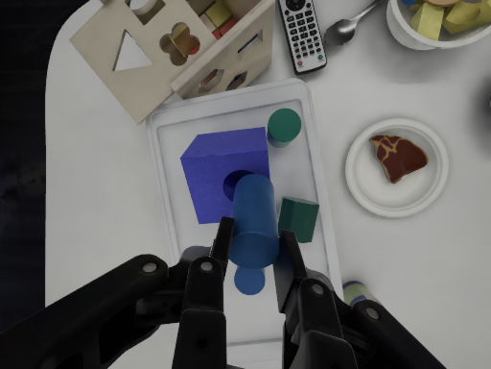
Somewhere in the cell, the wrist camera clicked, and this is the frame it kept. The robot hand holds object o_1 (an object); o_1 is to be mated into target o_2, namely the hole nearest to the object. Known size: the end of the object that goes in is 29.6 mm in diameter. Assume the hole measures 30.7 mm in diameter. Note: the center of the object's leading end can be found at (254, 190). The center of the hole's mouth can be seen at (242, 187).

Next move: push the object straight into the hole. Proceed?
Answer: Not yet. Swing the object's back end 3° towards the camera, pivoting on its leading end. Shift the object 0.009 m left and 0.001 m away from the camera. Then guide it straight in.

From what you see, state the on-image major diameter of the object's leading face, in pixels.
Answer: 39 px

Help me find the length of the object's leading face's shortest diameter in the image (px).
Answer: 32 px

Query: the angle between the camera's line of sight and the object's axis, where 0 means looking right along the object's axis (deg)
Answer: 34°

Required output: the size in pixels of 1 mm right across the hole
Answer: 1.3

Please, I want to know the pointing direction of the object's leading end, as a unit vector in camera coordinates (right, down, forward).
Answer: [0.05, -0.54, 0.84]

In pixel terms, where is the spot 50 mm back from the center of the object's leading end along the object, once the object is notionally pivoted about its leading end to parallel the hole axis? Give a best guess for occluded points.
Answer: (253, 235)

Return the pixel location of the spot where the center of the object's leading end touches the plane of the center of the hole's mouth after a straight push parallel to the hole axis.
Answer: (254, 187)
